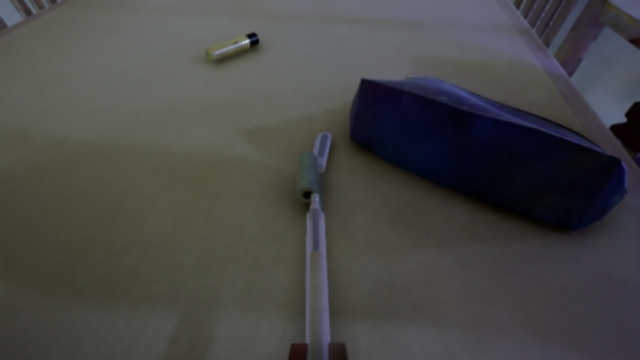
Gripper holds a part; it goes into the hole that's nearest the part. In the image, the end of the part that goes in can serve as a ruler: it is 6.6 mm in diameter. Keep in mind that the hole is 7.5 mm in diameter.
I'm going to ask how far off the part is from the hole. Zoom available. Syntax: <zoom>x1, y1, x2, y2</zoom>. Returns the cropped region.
<zoom>270, 160, 370, 260</zoom>
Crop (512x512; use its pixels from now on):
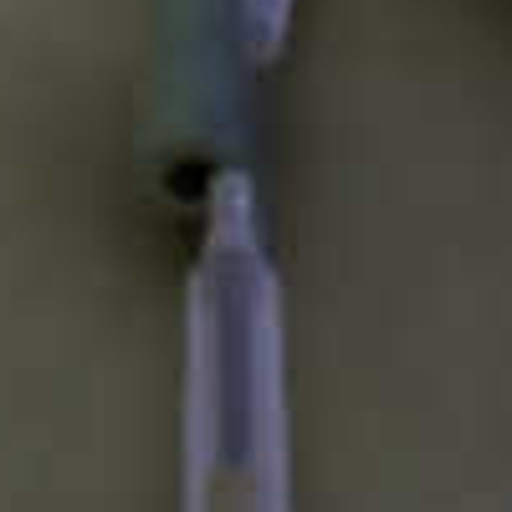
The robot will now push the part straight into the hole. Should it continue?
Not yet. Tilt the part's tail end 3° further from the camera, pivoting on its leading end. Shift the part 4.6 mm to the left and 10.5 mm further from the camera. Then slide it straight in.
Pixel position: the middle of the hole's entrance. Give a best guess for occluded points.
[193, 179]
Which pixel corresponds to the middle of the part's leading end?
[230, 185]
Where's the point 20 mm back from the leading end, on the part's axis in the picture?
[233, 309]
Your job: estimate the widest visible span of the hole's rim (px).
58 px
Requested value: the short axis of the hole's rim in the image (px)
39 px
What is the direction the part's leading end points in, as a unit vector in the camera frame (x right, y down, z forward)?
[-0.03, -0.66, 0.75]
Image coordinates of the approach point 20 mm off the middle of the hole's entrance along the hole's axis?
[193, 300]
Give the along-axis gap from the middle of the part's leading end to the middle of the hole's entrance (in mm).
10.8 mm
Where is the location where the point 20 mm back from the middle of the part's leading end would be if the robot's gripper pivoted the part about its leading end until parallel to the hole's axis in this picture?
[232, 315]
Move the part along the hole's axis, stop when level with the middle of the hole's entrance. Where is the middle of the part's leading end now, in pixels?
[229, 122]
